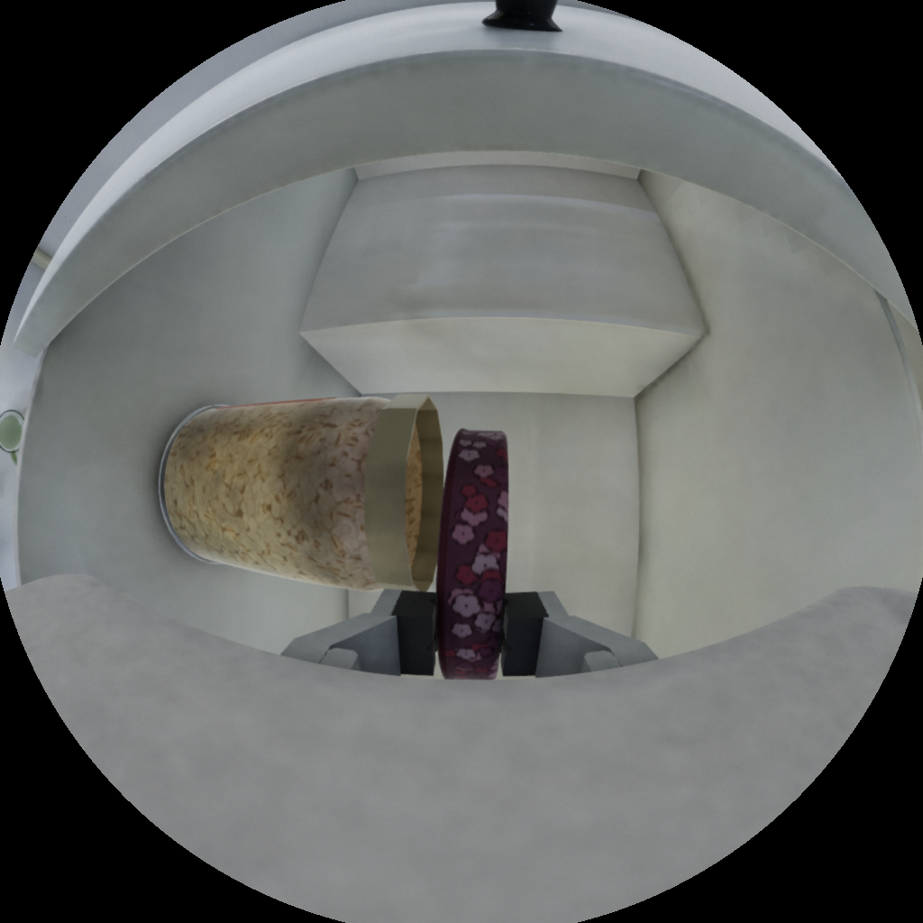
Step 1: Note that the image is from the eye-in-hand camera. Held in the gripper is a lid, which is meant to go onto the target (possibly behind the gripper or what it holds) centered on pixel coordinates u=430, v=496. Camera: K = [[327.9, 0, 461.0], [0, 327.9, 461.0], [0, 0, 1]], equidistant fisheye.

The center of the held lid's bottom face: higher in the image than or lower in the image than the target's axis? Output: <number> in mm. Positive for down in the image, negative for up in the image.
25.4

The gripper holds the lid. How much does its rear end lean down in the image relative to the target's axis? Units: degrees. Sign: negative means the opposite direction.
0

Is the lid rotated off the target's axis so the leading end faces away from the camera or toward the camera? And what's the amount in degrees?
0°

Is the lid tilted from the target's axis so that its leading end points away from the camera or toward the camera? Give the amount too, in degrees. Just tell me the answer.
0°

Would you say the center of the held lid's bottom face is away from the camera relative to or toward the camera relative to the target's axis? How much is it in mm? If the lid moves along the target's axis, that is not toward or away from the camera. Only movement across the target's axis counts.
Can't tell exactly from this view: somewhere between 20.0 mm toward and 10.0 mm toward. I'd look again from closer, or from another side.

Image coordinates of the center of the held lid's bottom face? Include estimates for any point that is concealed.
(456, 554)

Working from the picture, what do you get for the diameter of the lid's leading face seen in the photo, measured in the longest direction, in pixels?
253 px

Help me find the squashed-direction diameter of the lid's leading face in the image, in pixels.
30 px

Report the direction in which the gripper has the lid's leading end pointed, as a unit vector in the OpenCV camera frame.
[-0.99, -0.03, 0.10]

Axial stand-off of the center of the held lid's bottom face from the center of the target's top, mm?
15.1 mm

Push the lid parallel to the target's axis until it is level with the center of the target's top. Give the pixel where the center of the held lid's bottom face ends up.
(421, 552)
